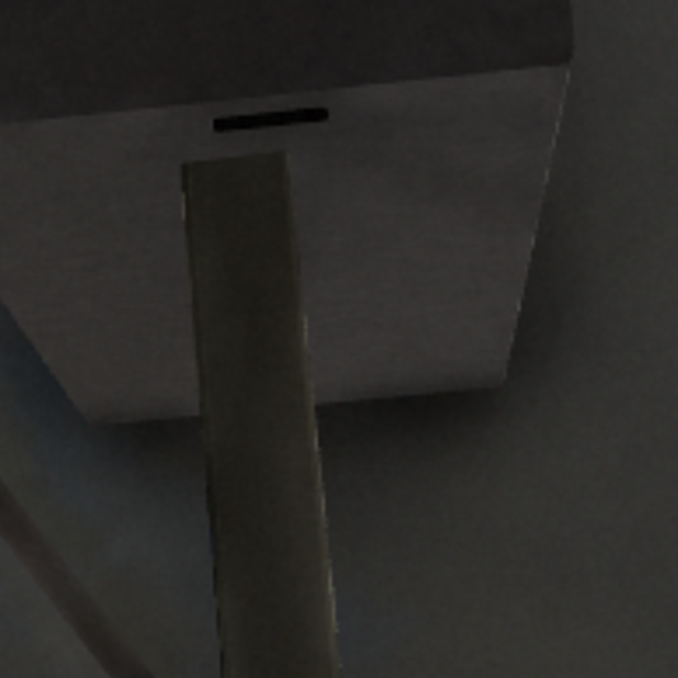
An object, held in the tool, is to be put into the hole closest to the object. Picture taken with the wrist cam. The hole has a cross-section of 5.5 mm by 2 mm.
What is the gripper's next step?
Swing the object's back end 13.9° away from the camera, pivoting on its leading end. Shift the object 2 mm right and 4 mm away from the camera. Then slide it straight in.
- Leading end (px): x=234, y=164
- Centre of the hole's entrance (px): x=269, y=119
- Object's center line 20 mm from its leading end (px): x=273, y=583
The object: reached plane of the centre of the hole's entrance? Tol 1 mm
No
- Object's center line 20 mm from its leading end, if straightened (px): x=271, y=610
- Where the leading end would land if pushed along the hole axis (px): x=228, y=91
